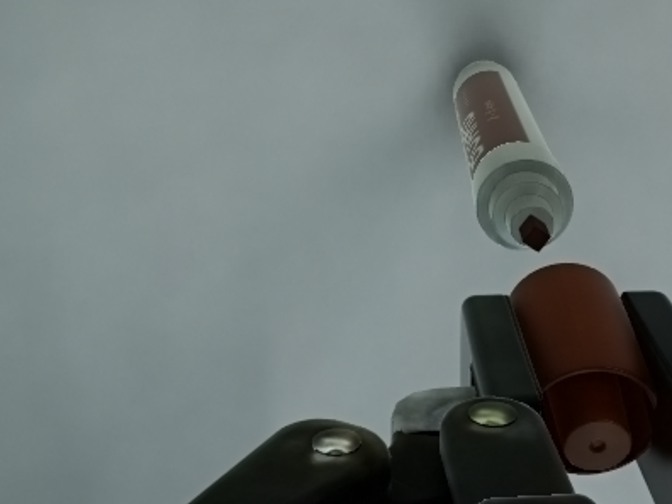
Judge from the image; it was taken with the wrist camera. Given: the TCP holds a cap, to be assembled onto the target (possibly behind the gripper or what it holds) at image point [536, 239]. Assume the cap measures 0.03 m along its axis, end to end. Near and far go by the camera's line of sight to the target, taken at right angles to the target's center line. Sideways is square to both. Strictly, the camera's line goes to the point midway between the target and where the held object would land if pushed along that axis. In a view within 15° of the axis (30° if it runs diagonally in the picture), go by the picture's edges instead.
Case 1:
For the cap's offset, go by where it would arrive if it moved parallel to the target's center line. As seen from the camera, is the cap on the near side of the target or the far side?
far

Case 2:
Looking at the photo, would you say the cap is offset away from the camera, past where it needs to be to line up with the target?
Yes

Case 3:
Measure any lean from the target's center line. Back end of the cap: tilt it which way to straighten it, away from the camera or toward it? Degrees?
Toward the camera, 11°

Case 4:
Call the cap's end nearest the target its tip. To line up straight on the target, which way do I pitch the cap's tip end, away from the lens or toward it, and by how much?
Away from the lens, 11°
